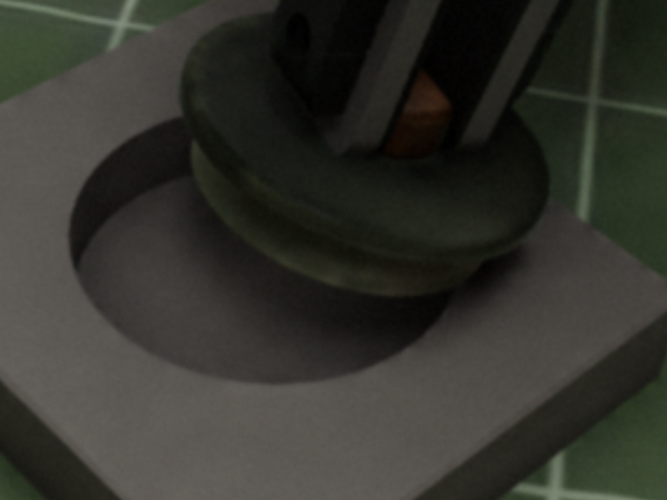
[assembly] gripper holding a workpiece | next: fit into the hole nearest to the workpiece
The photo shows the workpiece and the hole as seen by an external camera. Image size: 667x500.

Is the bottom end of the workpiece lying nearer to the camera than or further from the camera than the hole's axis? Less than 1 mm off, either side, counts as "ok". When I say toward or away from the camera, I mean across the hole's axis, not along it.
Further

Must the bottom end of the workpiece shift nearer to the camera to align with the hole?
Yes

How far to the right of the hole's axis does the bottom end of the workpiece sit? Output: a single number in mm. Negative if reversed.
11

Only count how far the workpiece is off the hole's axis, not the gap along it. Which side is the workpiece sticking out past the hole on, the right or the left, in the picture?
right

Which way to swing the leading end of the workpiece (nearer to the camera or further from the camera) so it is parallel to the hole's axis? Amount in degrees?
Further, 8°

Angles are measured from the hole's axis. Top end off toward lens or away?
away

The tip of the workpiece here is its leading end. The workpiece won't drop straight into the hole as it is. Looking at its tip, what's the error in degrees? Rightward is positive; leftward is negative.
-14°

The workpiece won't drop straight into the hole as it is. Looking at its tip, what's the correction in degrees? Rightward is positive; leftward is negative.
+14°

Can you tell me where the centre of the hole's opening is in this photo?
[266, 233]

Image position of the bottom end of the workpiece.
[341, 192]

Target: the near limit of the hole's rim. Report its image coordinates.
[249, 382]

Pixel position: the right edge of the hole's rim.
[463, 252]

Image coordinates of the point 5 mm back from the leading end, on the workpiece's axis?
[351, 167]

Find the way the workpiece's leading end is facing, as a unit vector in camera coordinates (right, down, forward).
[-0.30, 0.71, 0.64]

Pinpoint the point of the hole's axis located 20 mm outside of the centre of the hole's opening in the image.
[274, 138]

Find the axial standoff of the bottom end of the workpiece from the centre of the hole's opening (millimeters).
8 mm

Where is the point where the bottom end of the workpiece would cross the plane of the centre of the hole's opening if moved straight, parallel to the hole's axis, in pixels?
[337, 227]

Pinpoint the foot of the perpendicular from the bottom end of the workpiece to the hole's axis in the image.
[269, 199]

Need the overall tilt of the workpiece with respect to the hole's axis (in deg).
16°
